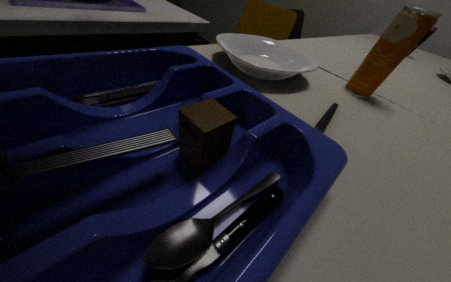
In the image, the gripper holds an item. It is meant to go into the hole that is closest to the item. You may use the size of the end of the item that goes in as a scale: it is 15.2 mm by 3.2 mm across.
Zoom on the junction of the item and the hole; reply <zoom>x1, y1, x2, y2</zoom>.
<zoom>100, 80, 230, 210</zoom>
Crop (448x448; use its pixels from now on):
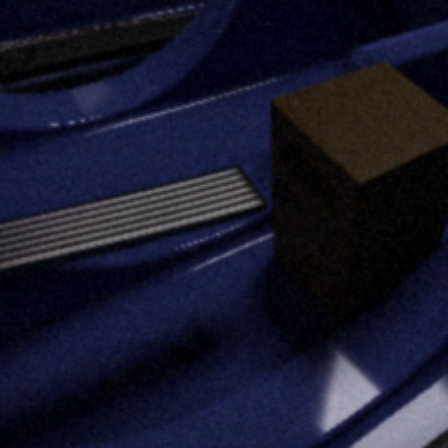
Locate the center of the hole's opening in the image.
(308, 175)
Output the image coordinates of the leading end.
(254, 185)
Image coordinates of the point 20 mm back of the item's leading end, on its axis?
(170, 207)
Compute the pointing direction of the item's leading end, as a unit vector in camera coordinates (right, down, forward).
[0.74, -0.26, 0.61]
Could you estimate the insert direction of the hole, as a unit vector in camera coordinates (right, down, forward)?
[0.71, -0.40, 0.58]
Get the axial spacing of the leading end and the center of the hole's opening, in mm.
9.9
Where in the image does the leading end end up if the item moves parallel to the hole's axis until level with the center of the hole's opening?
(290, 171)
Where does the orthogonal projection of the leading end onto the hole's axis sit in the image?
(272, 191)
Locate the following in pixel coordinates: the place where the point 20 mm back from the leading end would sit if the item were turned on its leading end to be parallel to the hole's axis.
(174, 219)
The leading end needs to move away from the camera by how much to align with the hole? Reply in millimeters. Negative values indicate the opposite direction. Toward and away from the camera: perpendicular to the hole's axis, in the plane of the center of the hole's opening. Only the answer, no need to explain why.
-8.4
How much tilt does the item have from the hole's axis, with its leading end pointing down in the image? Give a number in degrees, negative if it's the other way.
8
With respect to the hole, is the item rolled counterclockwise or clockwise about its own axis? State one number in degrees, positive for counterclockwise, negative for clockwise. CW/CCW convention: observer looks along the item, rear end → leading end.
-1
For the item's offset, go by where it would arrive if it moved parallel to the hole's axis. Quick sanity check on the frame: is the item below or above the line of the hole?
Above
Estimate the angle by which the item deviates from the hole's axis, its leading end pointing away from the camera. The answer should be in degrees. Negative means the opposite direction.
2
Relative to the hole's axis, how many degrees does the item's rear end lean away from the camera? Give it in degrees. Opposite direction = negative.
-2
